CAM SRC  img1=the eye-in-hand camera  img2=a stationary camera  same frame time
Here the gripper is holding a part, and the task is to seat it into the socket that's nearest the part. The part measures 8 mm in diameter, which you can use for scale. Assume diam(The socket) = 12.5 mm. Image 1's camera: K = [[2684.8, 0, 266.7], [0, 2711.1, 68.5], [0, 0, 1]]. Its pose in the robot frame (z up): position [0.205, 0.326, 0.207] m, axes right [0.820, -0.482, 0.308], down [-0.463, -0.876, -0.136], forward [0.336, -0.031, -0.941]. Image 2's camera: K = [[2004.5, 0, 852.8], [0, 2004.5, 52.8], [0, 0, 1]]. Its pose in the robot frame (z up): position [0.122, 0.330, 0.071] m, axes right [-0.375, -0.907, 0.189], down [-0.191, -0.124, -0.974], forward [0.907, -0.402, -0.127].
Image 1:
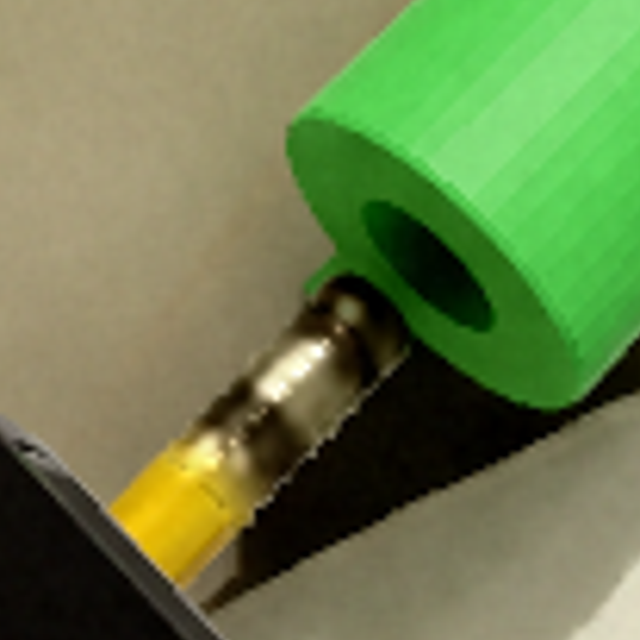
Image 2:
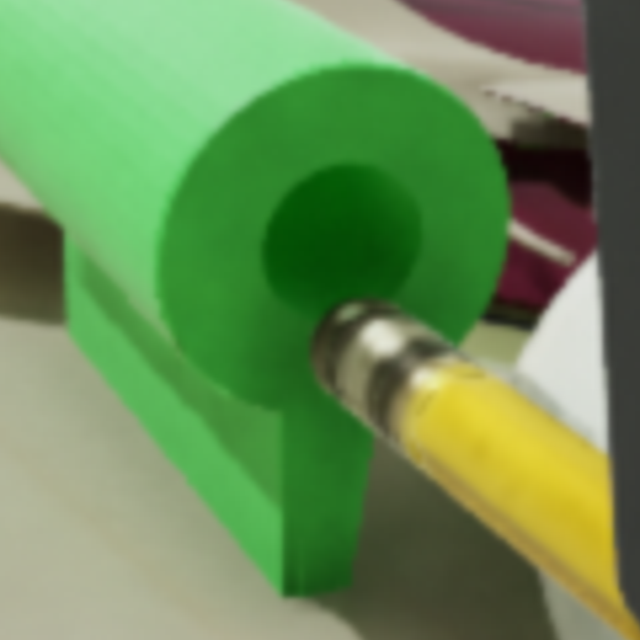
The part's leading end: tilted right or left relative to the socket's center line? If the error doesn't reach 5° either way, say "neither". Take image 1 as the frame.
neither

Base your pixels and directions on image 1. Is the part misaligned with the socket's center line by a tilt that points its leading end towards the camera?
No

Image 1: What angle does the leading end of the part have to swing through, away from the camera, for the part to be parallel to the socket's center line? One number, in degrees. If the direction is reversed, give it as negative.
-2

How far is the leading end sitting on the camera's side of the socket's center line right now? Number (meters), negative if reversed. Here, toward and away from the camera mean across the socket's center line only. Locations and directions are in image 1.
-0.007

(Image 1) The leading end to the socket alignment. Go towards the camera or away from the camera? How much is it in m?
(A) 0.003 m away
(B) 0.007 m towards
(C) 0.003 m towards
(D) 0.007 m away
B

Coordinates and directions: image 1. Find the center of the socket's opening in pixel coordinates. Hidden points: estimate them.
x=427, y=266

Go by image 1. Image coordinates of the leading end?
x=375, y=307

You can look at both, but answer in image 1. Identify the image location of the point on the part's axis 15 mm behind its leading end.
x=236, y=454

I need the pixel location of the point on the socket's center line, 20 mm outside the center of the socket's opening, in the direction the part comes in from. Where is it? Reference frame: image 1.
x=230, y=466

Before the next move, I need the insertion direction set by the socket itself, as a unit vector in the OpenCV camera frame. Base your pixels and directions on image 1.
[0.69, -0.65, 0.32]

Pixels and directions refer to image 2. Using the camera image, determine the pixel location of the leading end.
x=354, y=342

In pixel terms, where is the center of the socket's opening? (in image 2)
x=344, y=243

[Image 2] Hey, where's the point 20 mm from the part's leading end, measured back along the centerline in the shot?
x=471, y=431

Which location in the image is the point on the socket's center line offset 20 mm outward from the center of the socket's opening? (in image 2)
x=454, y=328

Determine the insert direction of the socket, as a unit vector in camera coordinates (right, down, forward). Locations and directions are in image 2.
[-0.57, -0.21, 0.79]

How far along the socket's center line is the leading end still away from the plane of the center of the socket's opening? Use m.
0.003 m

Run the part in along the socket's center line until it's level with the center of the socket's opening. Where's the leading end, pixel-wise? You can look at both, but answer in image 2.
x=341, y=331

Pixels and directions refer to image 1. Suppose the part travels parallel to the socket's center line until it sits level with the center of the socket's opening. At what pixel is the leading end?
x=400, y=282
